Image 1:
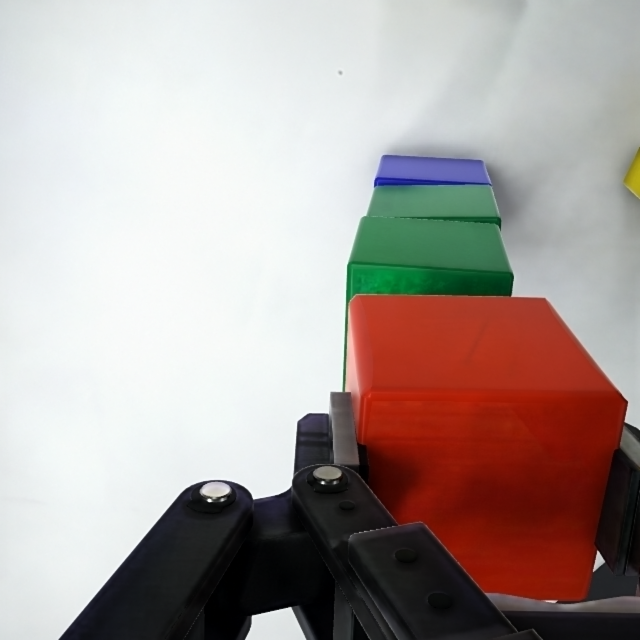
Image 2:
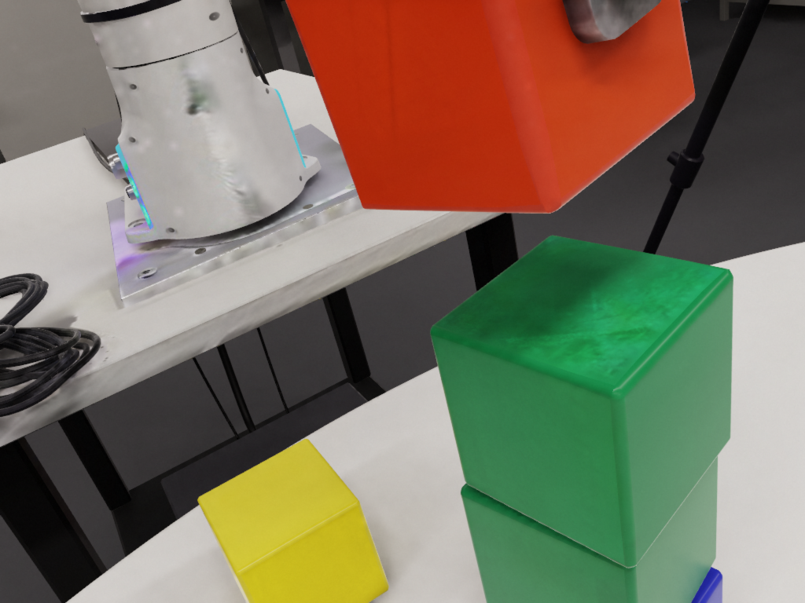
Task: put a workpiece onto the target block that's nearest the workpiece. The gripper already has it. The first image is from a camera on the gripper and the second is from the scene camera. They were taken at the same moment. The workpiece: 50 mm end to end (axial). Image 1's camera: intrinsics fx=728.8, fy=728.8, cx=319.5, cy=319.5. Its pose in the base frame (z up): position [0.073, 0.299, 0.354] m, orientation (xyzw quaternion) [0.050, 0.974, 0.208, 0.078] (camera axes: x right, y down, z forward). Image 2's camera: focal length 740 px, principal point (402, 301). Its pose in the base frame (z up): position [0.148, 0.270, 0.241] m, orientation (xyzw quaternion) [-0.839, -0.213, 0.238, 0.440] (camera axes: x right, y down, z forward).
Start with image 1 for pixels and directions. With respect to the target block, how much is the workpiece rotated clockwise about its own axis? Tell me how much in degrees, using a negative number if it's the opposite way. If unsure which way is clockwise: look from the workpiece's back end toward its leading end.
0
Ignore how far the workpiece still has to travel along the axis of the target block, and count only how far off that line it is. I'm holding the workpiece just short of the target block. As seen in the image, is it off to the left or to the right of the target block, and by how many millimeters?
To the right, 4.8 mm
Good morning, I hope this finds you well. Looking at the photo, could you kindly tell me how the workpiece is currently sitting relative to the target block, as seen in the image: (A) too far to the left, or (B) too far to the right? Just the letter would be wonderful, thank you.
B
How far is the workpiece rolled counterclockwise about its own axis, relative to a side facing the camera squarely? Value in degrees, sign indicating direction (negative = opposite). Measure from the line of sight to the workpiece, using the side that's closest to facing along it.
-22
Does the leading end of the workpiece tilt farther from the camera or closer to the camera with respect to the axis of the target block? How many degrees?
Farther, 1°
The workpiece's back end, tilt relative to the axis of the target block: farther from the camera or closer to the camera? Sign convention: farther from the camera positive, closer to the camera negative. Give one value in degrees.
-1
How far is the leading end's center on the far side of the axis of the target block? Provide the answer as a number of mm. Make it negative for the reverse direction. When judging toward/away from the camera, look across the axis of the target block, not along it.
-6.2
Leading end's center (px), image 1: (441, 383)
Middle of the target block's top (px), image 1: (423, 343)
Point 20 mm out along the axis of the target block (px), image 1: (423, 374)
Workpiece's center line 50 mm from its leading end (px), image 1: (482, 503)
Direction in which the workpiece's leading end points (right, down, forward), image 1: [-0.01, -0.39, 0.92]
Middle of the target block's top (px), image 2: (577, 298)
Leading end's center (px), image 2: (524, 157)
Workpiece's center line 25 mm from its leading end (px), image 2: (489, 32)
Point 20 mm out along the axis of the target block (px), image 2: (568, 218)
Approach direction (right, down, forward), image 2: [0.21, 0.84, 0.50]
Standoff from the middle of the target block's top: 35.9 mm
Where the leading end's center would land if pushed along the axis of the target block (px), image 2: (544, 308)
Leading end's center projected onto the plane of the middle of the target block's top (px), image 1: (439, 325)
